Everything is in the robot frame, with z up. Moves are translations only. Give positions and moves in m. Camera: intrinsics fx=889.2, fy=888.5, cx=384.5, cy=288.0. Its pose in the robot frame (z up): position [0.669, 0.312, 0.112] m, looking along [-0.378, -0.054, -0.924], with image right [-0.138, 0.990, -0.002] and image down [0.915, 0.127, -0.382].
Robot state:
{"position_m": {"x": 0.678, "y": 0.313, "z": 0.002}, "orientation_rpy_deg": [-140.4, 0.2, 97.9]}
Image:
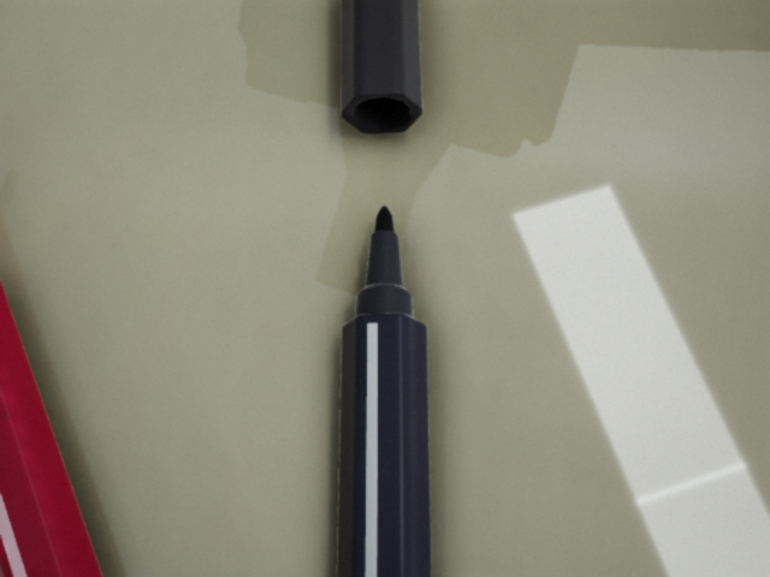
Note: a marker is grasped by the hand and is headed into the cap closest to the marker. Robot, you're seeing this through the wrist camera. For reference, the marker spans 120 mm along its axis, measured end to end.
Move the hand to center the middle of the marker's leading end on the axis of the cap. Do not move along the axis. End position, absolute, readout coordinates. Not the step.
{"x": 0.678, "y": 0.313, "z": 0.004}
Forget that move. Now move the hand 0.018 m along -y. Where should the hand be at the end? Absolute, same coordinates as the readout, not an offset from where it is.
{"x": 0.678, "y": 0.295, "z": 0.002}
